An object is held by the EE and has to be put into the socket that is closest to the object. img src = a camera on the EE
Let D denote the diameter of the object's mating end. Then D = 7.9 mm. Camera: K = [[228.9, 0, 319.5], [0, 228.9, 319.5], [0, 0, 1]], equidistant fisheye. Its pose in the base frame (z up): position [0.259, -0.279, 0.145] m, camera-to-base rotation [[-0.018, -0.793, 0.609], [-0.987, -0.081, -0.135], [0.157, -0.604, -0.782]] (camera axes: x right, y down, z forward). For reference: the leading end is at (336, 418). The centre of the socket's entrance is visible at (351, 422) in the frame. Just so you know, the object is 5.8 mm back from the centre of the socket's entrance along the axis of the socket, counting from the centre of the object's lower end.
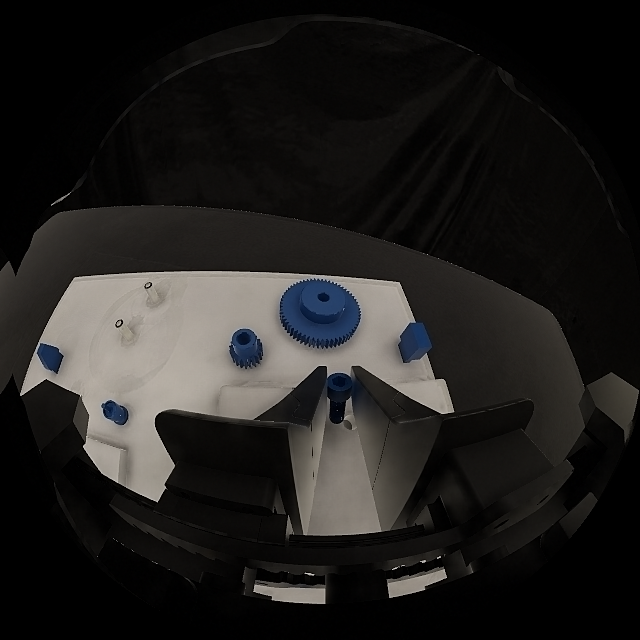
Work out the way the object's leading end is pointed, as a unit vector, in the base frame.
[-0.41, -0.13, -0.90]
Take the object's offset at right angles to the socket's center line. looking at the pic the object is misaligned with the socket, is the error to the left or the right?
to the left
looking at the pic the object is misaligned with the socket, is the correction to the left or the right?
to the right
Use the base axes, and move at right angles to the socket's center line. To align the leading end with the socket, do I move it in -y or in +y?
-y
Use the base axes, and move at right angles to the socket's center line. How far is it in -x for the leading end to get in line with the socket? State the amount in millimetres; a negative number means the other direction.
1
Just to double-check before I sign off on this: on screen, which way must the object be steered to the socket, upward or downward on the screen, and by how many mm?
Downward, 1 mm
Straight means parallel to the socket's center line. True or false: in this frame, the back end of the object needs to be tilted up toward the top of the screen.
False
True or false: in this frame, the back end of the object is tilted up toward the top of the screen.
True
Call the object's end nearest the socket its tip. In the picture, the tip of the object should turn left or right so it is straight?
left
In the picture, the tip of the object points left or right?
right
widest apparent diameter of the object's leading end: 15 px
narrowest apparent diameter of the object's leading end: 11 px
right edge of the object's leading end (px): (344, 417)
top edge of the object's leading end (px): (336, 412)
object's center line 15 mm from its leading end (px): (338, 399)
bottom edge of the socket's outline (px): (351, 429)
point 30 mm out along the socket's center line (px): (369, 407)
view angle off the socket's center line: 20.4 degrees
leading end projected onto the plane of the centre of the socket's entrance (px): (334, 420)
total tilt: 25.5 degrees
